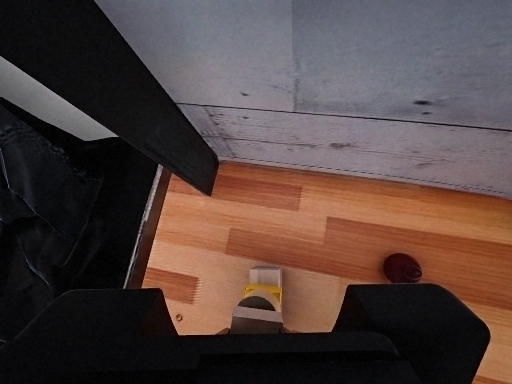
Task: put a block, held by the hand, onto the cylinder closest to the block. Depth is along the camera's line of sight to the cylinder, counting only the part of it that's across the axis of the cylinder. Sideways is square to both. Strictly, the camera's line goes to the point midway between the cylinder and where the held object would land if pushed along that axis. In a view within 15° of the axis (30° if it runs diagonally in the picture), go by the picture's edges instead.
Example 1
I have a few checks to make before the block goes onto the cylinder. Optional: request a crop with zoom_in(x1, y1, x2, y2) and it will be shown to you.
zoom_in(200, 260, 320, 380)
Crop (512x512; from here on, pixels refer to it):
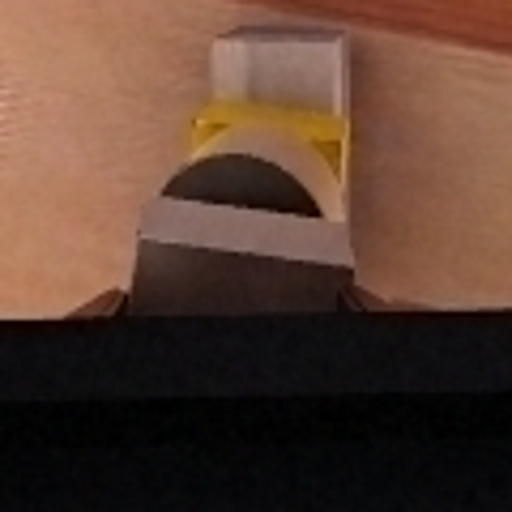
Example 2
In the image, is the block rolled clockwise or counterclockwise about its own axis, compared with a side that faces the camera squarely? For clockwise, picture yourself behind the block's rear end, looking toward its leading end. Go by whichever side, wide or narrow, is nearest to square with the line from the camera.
Clockwise
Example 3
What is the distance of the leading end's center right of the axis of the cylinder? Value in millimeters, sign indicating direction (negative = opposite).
2.8
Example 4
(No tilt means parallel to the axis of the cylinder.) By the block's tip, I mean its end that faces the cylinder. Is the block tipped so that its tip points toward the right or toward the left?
Its tip points toward the left.
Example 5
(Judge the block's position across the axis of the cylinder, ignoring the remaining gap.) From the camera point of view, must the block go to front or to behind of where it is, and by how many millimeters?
To front, 4.1 mm
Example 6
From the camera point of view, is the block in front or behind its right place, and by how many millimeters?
Behind, 4.1 mm
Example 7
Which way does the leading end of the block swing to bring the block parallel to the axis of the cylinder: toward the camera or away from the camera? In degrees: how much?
4 degrees away
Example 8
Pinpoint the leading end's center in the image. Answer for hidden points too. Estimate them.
(230, 309)
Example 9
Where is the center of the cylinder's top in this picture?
(235, 256)
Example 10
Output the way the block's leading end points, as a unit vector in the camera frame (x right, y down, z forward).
[-0.02, 0.06, 1.00]
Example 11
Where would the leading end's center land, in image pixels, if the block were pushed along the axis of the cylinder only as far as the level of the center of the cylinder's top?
(238, 291)
